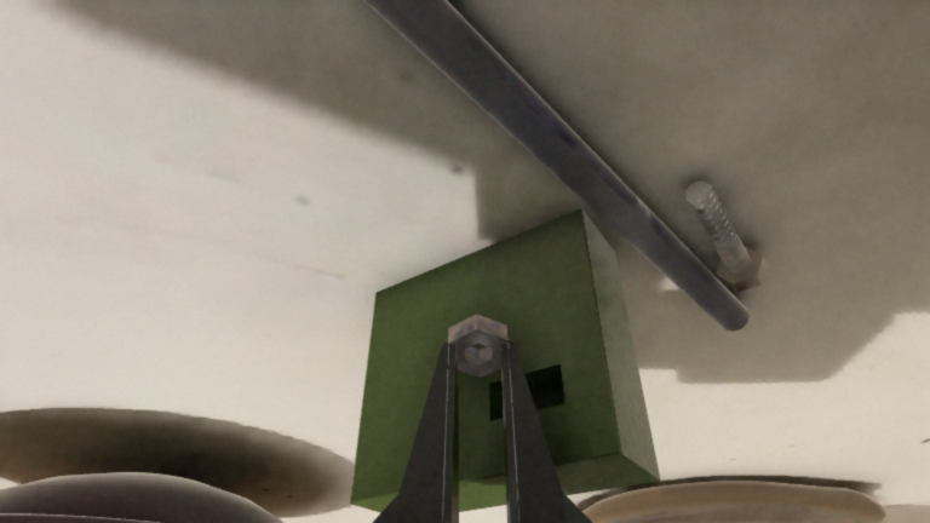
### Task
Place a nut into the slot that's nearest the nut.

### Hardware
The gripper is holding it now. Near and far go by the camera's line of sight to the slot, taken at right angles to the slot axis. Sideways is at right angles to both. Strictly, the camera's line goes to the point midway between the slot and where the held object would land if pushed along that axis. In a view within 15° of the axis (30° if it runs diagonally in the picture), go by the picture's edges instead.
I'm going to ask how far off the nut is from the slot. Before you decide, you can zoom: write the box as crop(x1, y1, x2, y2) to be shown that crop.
crop(470, 270, 670, 470)
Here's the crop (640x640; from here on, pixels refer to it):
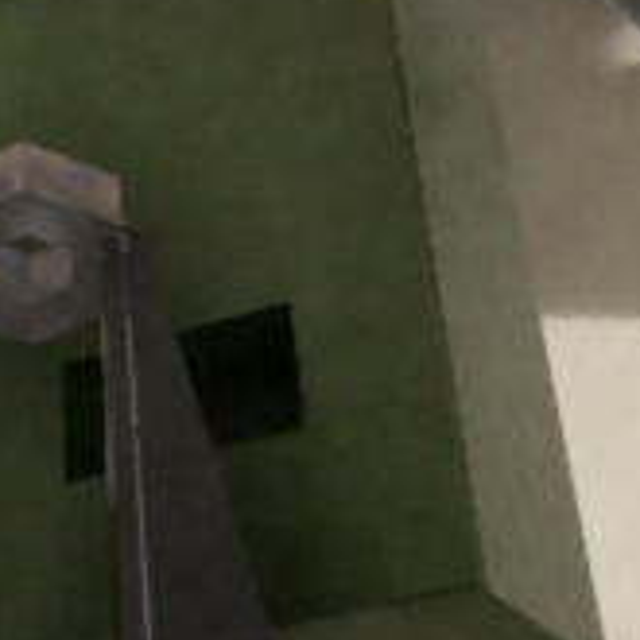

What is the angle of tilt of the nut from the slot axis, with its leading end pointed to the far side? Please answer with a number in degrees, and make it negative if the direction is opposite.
-11

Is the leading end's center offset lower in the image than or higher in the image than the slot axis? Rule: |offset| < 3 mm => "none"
none

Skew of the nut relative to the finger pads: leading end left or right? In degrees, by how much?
32° right

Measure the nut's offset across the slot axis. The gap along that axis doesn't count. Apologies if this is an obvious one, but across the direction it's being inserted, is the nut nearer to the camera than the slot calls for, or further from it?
further

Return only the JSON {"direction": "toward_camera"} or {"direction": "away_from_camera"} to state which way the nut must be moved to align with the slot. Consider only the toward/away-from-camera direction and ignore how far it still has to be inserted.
{"direction": "toward_camera"}

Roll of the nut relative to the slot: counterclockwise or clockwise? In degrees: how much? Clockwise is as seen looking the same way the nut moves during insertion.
10° counterclockwise

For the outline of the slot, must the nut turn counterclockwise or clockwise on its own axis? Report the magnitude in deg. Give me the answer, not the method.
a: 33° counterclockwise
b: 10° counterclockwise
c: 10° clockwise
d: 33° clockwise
c

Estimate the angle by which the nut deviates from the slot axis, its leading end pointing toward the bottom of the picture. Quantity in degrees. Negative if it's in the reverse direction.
+10

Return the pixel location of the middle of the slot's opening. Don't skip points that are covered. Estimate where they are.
(176, 393)

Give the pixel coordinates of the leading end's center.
(78, 299)

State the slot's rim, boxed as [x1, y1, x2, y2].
[62, 300, 304, 484]

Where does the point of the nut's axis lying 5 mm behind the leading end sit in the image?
(31, 248)

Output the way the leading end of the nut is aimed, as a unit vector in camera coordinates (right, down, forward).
[0.56, 0.67, 0.48]

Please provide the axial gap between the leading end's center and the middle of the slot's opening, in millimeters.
9.7

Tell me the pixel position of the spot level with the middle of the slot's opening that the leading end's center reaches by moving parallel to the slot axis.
(160, 357)

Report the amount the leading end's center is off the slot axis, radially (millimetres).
2.8
